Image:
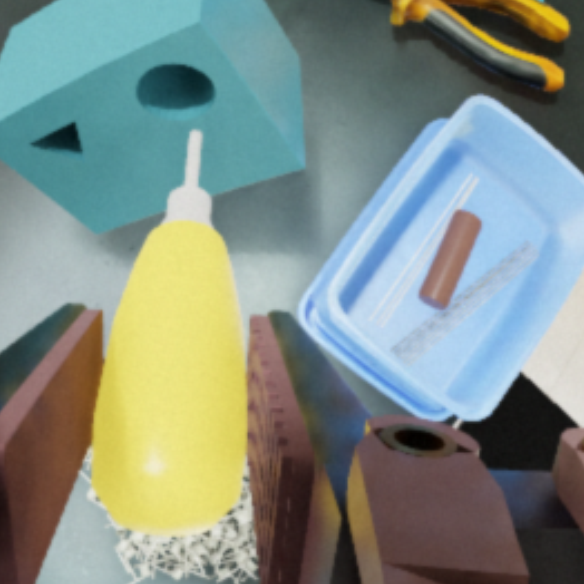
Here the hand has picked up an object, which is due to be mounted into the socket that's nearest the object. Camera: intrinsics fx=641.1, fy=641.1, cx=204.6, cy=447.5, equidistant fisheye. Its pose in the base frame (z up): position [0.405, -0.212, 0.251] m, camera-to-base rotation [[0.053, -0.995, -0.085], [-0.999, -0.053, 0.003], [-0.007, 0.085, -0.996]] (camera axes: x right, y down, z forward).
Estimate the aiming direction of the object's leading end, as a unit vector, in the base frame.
[0.87, 0.00, -0.50]
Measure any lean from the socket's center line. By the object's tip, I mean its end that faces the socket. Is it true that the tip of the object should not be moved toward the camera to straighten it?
No
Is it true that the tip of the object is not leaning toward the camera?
Yes
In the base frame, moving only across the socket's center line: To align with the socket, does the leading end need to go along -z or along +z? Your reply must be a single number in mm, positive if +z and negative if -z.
-2.0
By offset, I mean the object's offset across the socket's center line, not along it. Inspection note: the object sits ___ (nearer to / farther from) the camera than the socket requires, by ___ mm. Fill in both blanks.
Nearer to, 2.7 mm
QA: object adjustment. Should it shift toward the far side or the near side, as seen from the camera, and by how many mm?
Far side, 2.7 mm
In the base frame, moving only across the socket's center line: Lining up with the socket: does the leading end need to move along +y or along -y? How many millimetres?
6.2 mm +y
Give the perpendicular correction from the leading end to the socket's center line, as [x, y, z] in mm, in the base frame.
[-0.8, 6.2, -2.0]
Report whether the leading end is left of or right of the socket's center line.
Right
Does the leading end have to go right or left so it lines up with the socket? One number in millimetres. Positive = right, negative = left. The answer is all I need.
-6.0
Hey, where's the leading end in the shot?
[195, 135]
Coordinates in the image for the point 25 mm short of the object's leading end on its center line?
[189, 204]
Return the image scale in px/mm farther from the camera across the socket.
2.7
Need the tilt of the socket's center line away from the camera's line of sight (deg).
42
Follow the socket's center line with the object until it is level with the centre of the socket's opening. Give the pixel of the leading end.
[200, 88]
